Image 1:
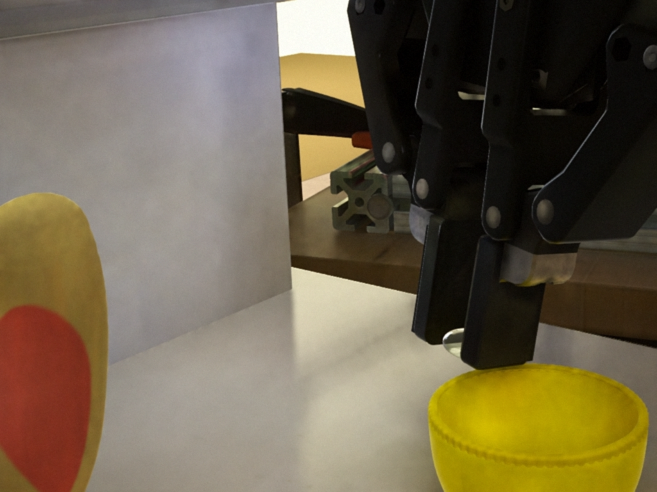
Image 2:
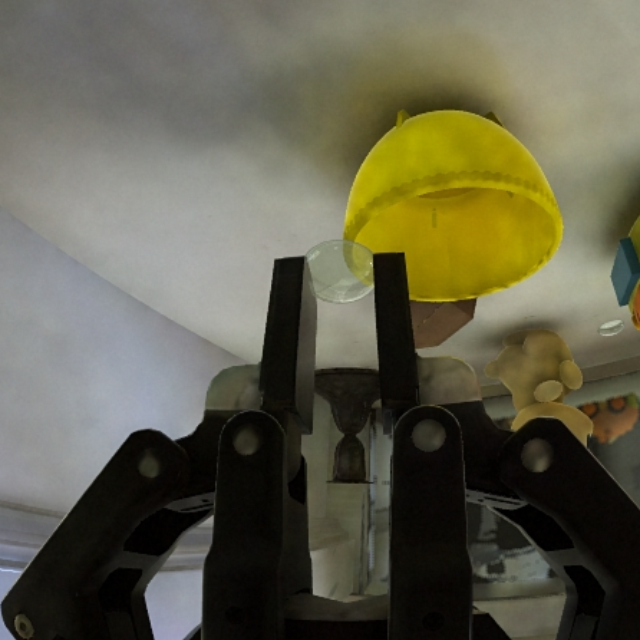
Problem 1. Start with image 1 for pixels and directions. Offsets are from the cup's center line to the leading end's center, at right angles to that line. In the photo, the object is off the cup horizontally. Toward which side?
The left side
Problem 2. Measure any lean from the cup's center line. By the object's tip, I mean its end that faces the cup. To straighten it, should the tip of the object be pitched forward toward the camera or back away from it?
The tip should be pitched back away from the camera.
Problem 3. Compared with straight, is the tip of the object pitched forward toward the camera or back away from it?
The tip is pitched forward toward the camera.
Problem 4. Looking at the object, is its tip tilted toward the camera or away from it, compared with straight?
toward
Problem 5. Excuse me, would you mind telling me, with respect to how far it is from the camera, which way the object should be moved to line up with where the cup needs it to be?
Nearer the camera
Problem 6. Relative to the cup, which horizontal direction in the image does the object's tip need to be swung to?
Right
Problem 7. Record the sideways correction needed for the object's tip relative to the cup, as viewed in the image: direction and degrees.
Right, 13.7°
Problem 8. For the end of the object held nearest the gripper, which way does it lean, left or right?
right
